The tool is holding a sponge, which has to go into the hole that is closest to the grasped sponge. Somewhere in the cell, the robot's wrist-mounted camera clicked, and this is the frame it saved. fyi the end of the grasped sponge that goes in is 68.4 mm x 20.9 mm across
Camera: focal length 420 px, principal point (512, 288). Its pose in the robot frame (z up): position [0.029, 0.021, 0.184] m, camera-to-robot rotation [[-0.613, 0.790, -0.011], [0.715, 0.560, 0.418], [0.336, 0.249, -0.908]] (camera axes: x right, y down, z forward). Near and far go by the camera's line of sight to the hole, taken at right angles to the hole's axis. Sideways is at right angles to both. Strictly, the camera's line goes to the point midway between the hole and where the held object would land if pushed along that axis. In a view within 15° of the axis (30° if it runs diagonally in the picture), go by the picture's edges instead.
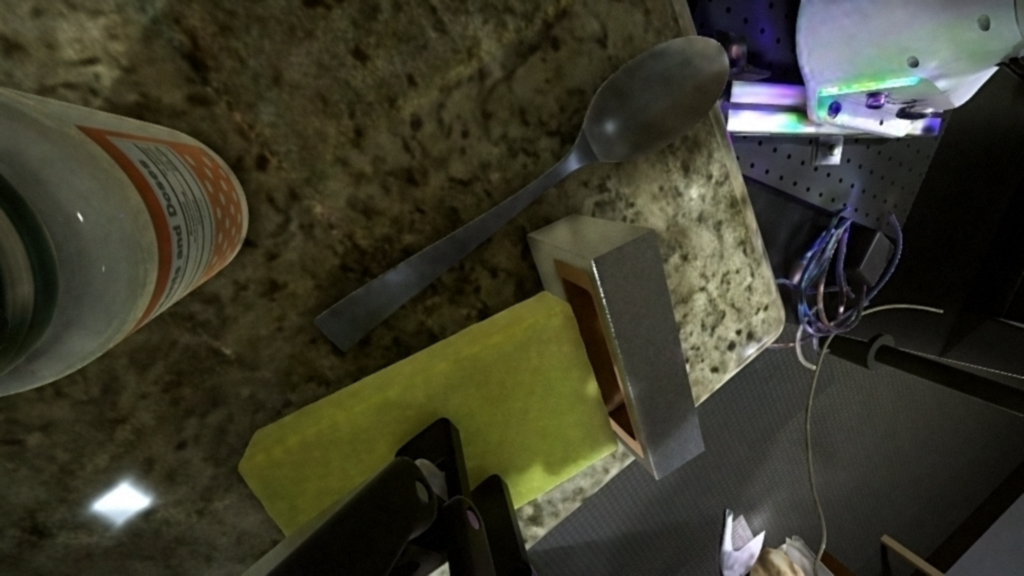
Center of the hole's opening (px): (599, 361)
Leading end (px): (585, 369)
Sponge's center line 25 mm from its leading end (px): (530, 399)
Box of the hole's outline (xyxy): [561, 276, 637, 443]
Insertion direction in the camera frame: [0.88, -0.42, 0.21]
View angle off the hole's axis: 72°
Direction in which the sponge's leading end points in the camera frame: [0.88, -0.42, 0.21]
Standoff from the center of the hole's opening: 6 mm
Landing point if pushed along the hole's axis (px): (597, 362)

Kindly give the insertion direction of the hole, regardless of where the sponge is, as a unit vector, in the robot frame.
[-0.88, 0.48, 0.00]

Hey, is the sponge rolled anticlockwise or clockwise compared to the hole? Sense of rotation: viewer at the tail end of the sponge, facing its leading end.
Anticlockwise

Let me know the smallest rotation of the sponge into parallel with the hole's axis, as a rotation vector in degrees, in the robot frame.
[0, 0, 0]

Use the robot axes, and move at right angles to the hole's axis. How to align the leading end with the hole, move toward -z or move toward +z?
+z

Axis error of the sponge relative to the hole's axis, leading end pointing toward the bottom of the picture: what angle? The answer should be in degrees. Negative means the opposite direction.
0

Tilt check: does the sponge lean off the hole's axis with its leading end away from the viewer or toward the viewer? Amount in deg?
0°

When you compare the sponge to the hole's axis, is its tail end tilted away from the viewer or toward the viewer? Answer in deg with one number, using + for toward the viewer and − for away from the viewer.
0

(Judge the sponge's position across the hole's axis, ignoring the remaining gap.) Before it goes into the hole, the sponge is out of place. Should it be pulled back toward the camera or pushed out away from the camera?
Pulled back

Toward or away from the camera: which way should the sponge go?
Toward the camera

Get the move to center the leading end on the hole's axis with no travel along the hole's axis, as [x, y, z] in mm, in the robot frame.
[-1.1, -2.0, 3.2]
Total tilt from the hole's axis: 0°
